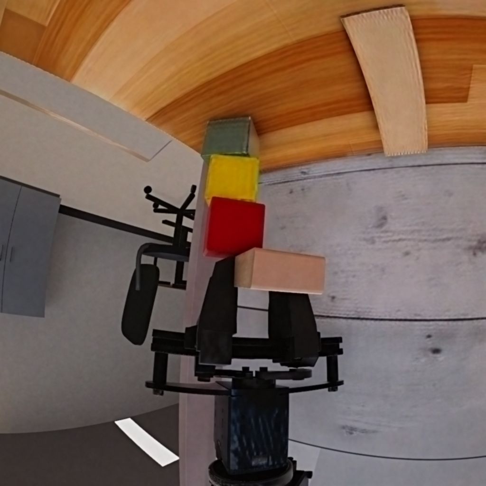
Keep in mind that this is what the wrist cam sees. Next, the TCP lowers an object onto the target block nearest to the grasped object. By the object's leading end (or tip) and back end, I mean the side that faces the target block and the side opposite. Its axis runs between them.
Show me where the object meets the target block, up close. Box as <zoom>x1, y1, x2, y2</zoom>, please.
<zoom>160, 170, 370, 380</zoom>
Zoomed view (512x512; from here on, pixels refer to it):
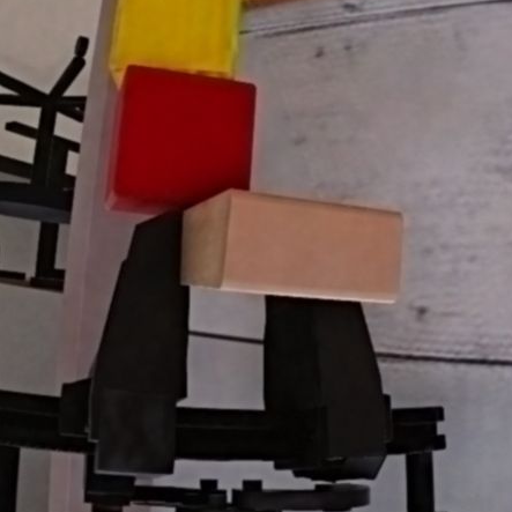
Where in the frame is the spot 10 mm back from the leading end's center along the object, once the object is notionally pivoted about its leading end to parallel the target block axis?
[233, 268]
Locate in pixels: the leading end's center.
[237, 223]
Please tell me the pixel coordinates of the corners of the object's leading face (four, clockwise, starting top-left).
[146, 228], [232, 186], [404, 210], [239, 239]
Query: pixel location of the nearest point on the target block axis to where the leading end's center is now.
[169, 219]
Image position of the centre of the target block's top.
[170, 210]
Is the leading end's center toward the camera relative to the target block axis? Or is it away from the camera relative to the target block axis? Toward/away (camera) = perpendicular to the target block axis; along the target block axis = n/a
Toward
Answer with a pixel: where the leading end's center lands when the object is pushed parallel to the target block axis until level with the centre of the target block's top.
[237, 213]
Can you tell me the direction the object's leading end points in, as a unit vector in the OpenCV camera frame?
[0.10, -0.98, 0.18]
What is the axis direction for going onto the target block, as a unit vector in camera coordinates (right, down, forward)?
[0.09, -0.98, 0.18]
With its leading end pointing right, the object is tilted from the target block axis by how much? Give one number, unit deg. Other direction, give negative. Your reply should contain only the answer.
1
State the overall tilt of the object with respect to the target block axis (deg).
1 degree
